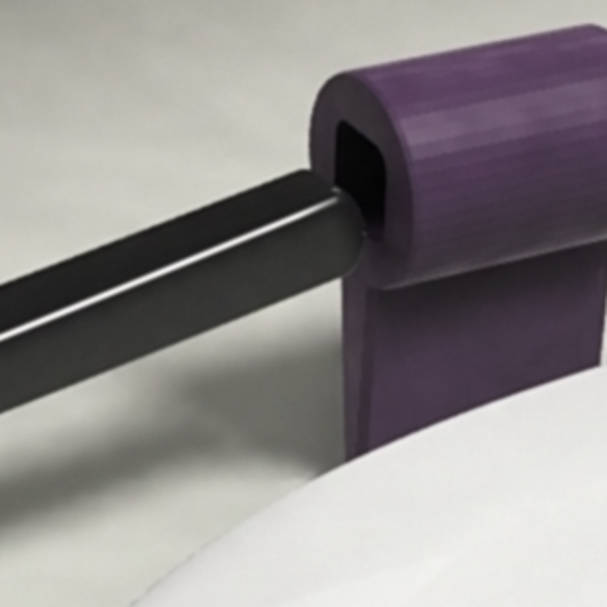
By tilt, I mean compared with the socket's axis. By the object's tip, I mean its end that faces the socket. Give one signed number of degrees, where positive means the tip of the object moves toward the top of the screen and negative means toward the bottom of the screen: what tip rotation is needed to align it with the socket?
-8
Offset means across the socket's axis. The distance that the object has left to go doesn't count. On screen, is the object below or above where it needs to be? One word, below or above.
below
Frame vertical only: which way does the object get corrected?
Toward the top
